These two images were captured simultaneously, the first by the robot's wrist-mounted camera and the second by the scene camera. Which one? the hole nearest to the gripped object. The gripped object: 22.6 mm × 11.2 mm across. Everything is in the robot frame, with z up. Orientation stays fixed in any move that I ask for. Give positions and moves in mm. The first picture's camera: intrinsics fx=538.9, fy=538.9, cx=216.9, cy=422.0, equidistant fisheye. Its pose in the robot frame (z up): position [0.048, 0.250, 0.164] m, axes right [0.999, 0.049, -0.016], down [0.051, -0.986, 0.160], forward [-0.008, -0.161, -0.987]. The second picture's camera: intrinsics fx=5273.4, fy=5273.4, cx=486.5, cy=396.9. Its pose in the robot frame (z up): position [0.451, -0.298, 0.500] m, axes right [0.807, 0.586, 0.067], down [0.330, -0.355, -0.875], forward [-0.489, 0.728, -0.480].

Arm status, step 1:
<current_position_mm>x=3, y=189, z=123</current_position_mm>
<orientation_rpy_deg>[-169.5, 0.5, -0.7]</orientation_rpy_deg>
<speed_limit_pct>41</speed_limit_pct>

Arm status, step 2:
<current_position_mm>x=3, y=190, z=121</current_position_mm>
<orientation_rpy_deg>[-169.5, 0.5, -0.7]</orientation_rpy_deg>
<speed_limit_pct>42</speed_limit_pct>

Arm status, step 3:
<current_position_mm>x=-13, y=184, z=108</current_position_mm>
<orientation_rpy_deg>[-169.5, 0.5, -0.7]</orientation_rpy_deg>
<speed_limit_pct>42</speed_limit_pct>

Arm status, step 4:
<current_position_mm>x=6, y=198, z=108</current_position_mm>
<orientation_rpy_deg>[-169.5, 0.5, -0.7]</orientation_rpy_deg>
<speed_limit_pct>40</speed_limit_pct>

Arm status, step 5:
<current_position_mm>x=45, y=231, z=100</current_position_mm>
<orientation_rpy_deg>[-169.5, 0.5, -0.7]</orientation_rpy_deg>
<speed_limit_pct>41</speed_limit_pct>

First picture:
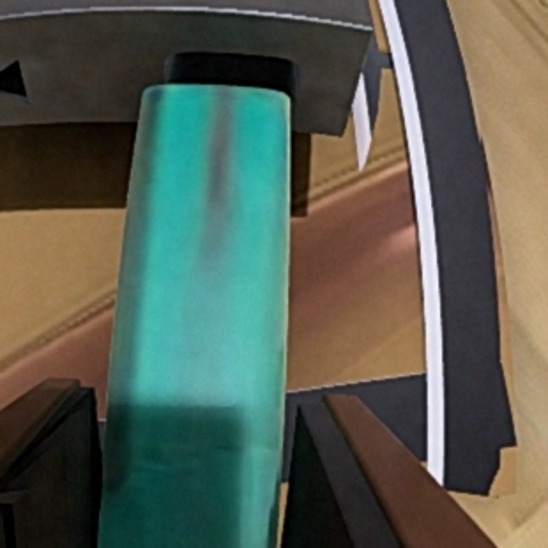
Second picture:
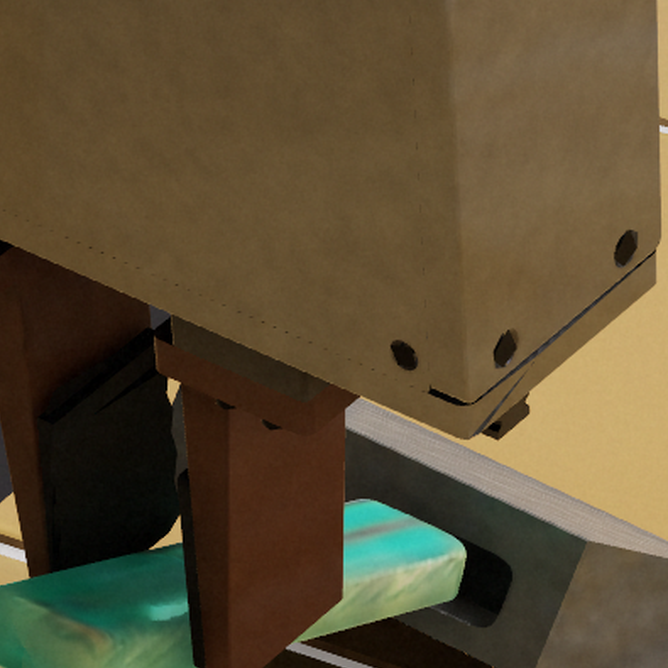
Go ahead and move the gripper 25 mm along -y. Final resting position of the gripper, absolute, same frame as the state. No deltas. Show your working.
Now at x=45, y=231, z=100
Move by x=0, y=-25, z=0
x: 45 + 0 = 45
y: 231 - 25 = 206
z: 100 + 0 = 100
Final answer: x=45, y=206, z=100

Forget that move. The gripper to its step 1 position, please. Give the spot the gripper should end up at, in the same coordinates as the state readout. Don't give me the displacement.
x=3, y=189, z=123

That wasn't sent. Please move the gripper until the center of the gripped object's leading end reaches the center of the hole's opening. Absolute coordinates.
x=47, y=238, z=93
